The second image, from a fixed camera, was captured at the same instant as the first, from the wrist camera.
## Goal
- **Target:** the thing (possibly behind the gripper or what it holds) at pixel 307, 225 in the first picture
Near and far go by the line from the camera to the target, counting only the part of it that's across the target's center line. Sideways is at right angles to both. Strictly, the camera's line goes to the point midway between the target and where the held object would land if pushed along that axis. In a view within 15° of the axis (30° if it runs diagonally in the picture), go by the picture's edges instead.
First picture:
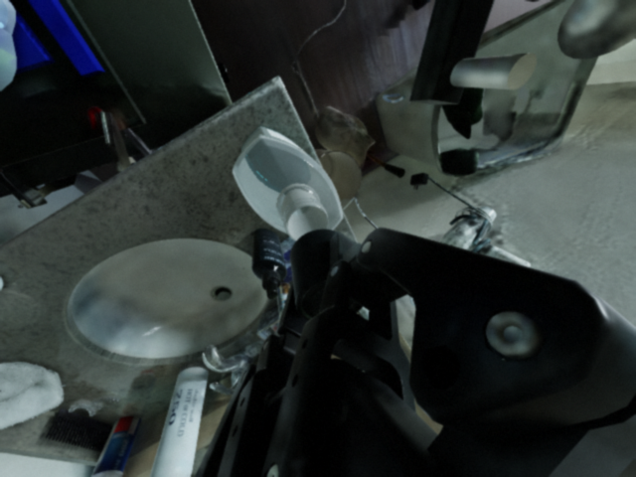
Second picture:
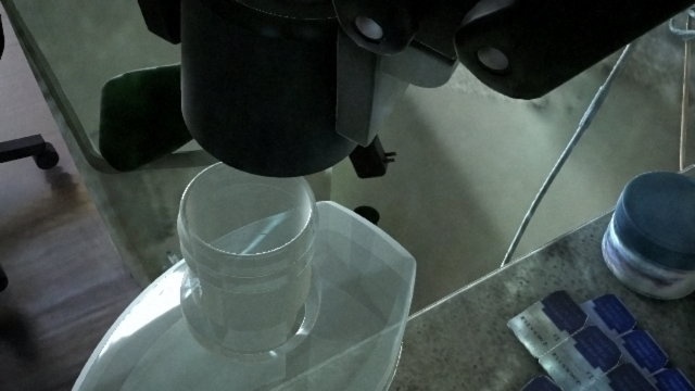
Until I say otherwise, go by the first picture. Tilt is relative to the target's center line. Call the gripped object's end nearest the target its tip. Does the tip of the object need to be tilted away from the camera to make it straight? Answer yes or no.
yes
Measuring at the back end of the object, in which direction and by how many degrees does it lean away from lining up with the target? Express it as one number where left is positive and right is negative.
+6°
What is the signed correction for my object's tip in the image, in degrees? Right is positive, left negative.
-6°
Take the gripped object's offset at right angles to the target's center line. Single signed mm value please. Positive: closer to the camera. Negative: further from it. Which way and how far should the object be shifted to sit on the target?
7.1
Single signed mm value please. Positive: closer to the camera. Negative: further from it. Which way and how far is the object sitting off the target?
-7.1
